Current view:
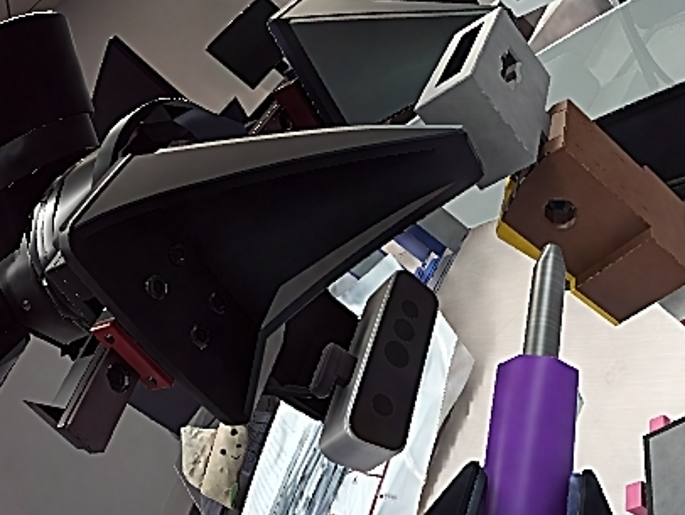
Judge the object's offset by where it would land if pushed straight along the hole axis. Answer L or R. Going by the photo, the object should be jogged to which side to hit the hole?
R
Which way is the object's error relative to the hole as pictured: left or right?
Left
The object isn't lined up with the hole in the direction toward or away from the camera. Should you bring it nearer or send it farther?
Farther
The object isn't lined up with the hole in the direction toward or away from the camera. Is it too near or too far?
Too near
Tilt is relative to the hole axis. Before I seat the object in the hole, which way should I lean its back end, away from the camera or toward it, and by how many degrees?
Toward the camera, by 10 degrees.
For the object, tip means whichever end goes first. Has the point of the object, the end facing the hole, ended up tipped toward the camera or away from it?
Toward the camera
